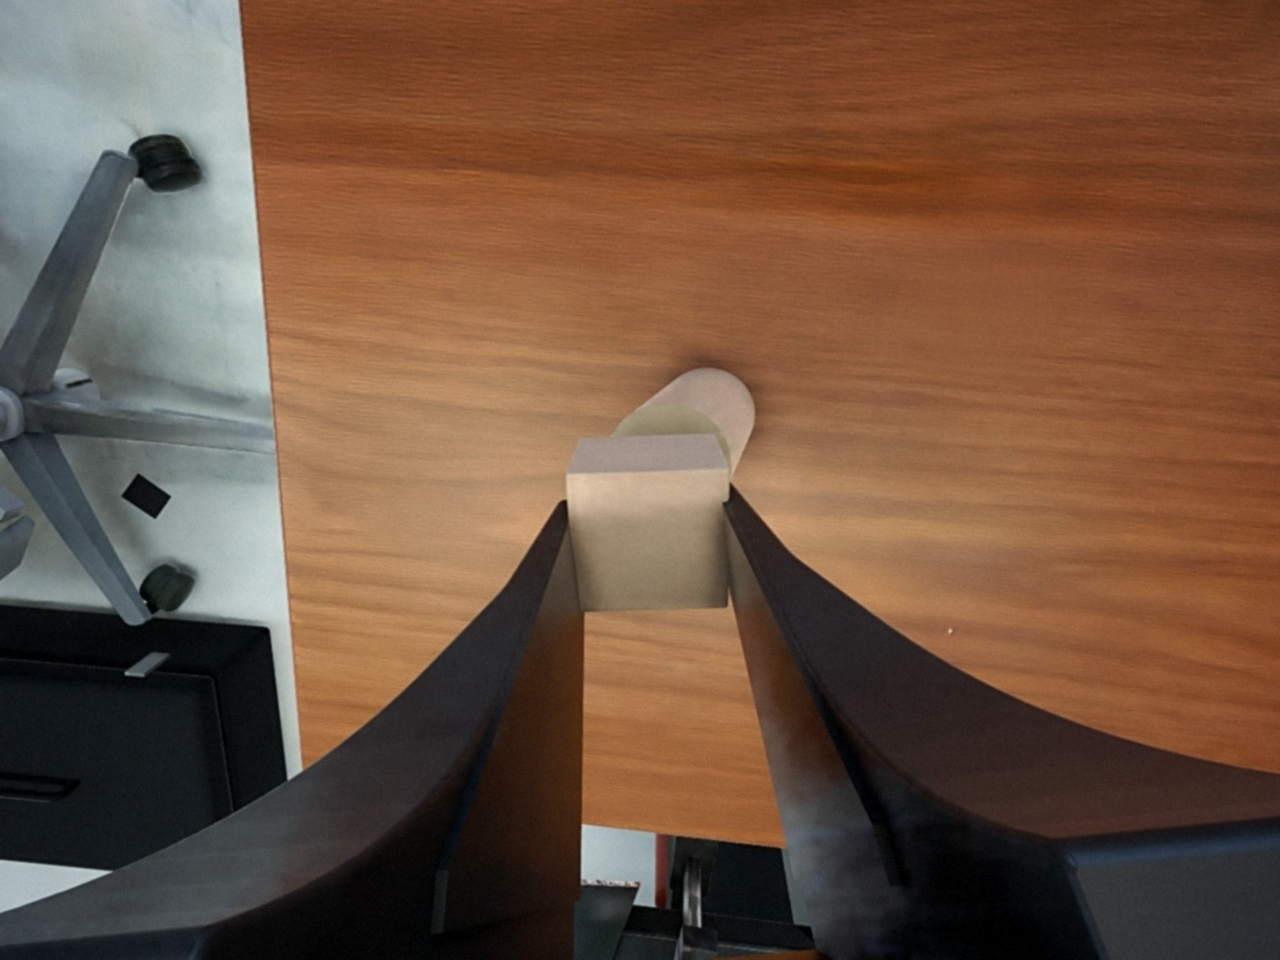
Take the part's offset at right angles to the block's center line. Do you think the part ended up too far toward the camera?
No

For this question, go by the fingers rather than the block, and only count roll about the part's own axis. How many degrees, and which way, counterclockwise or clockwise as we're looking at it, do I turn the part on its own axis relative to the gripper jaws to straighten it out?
5.2 degrees counterclockwise

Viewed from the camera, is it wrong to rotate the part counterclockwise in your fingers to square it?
No

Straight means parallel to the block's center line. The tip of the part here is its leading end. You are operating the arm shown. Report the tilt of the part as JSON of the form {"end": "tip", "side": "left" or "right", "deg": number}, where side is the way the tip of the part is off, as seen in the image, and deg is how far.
{"end": "tip", "side": "left", "deg": 3.9}

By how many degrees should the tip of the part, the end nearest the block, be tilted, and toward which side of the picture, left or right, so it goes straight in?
3.9° to the right

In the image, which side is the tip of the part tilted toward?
Left

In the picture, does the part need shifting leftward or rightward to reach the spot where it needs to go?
It needs shifting rightward.
